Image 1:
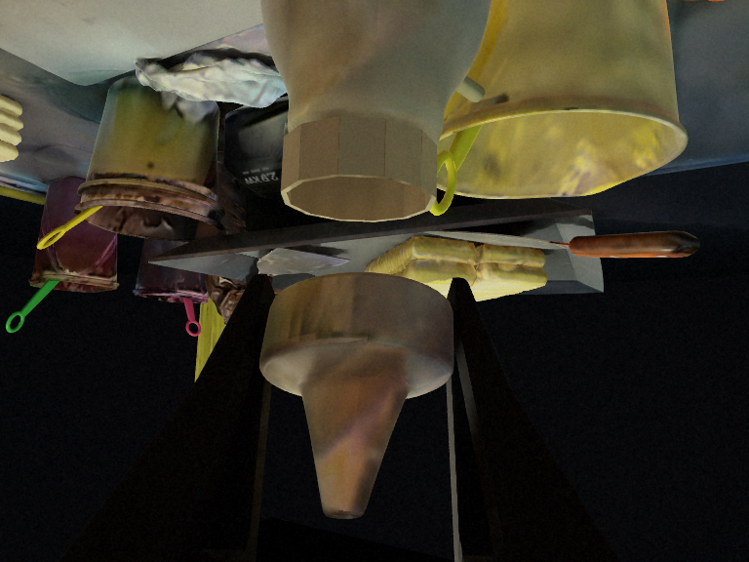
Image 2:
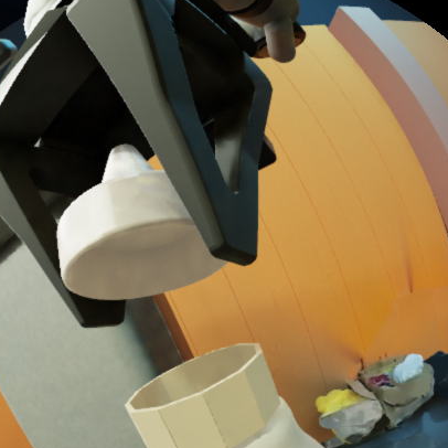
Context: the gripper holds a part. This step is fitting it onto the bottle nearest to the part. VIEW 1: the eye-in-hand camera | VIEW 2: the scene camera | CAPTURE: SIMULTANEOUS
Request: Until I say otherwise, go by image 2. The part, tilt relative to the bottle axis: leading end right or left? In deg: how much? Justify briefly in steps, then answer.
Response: Leading end at (149, 272)
30 mm back along its center line: (134, 182)
If it were straight, that would be at (101, 176)
The difference has a component of 28.4 px right
At about 3.68 px/mm, that's 28.4 / 3.68 = 7.7 mm
Its rear end leans asin(7.7 / 30) = 15° that way, so its leading end points left
Final answer: Left, 15°
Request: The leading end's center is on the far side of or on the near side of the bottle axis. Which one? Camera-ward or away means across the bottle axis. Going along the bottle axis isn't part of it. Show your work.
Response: Image 2: leading end at (149, 272), bottle at (192, 373)
Image 1: leading end at (361, 312), bottle at (358, 201)
Let g be the gap along the axis, d the offset away from image 2's camera, and s the offset to the right in image 2
s ≈ 1.3 mm
In image 2 it looks 27.3 mm out along the axis: 0.97 g + 0.22 d = 27.3
In image 1 it looks 1.5 mm across the axis (right is positive): -0.68 d + 0.74 s = 1.5
Solving: g = 28.3 mm, d = -0.8 mm
Final answer: Near side
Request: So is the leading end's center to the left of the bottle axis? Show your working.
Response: Leading end at (149, 272), bottle at (192, 373)
Gap along the axis ≈ 28.2 mm
Pushed straight on, it lands at (196, 372)
Its miss has a component of 5.0 px right
Scale that way ≈ 3.85 px/mm
Offset = 5.0 / 3.85 = 1.3 mm
Final answer: No
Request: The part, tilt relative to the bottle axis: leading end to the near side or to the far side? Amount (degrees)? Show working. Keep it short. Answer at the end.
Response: If it were straight, the part would be seen about 97° from end-on
It's seen about 114° from end-on
Its rear end leans 114 - 97 = 17° to the far side, so its leading end points to the near side
Final answer: Near side, 17°
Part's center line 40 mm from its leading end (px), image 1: (357, 485)
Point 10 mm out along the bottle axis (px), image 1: (357, 239)
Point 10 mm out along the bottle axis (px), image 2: (176, 338)
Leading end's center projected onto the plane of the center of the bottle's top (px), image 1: (364, 201)
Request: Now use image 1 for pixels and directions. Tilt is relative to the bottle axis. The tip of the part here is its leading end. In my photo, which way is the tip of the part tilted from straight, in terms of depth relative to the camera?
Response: Away from the camera
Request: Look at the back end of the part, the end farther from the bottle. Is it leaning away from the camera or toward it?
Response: Toward it
